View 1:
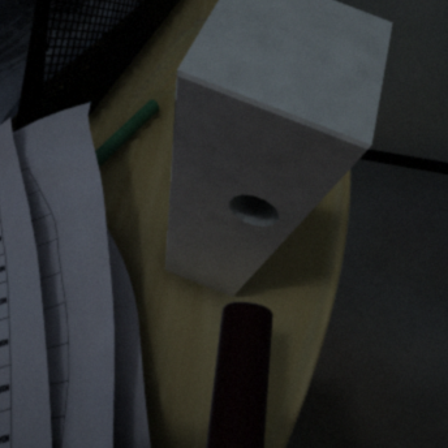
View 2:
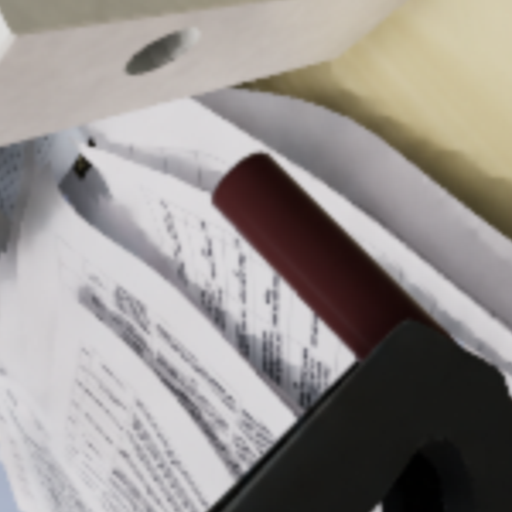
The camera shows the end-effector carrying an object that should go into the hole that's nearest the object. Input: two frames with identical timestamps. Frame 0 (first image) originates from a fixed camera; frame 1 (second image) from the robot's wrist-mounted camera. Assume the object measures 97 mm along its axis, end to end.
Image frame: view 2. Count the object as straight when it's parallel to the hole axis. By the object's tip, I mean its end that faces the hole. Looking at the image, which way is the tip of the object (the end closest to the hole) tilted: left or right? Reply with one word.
left
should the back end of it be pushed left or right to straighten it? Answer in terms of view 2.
left
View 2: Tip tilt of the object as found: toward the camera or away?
As found, the tip is tilted 5° away from the camera.
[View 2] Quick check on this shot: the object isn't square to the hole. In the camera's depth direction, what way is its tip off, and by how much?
Away from the camera, 5°
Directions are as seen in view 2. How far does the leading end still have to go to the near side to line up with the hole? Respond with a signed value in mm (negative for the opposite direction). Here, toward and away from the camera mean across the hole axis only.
-6.9
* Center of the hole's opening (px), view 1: (253, 211)
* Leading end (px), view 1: (248, 304)
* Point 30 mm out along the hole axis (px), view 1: (214, 327)
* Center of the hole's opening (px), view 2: (162, 52)
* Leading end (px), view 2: (233, 171)
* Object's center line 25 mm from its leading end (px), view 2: (355, 297)
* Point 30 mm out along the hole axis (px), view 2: (255, 209)
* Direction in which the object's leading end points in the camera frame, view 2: [-0.68, -0.68, 0.27]
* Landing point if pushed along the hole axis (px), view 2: (155, 39)
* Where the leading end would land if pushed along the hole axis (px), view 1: (277, 209)
